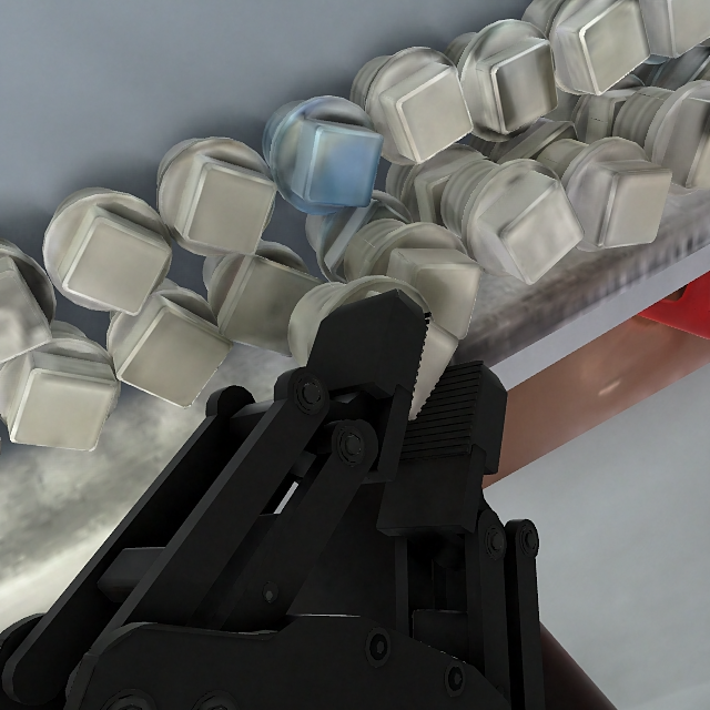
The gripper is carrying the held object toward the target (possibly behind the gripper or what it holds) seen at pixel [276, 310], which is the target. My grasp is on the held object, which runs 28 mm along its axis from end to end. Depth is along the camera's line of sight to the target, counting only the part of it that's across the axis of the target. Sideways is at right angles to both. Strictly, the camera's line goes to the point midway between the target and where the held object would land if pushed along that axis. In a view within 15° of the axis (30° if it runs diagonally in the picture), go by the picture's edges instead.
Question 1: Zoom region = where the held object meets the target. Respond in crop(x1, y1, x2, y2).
crop(130, 120, 410, 400)
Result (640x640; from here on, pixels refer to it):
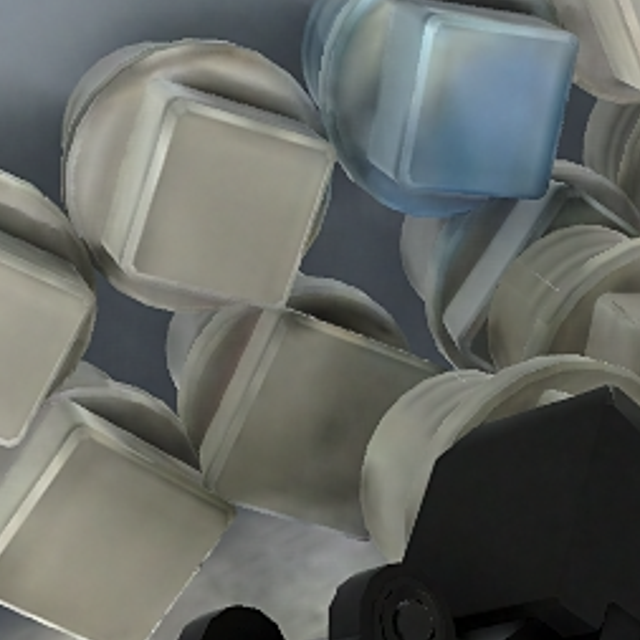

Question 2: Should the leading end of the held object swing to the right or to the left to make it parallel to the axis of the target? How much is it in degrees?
Right, 12°

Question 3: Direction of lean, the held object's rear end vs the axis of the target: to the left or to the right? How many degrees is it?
Right, 12°

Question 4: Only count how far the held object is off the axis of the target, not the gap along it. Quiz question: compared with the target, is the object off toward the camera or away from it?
Toward it

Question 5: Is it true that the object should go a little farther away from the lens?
Yes

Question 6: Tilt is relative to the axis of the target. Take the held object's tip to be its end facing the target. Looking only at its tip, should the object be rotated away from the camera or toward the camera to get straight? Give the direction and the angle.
Toward the camera, 4°
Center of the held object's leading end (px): [451, 474]
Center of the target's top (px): [333, 435]
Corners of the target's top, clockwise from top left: [288, 309], [461, 375], [374, 549], [200, 497]
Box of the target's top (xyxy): [200, 309, 461, 549]
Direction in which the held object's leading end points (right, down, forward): [-0.53, -0.25, 0.81]
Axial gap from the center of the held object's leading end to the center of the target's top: 22.0 mm
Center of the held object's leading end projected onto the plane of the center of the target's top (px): [362, 384]
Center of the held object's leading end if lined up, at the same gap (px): [419, 530]
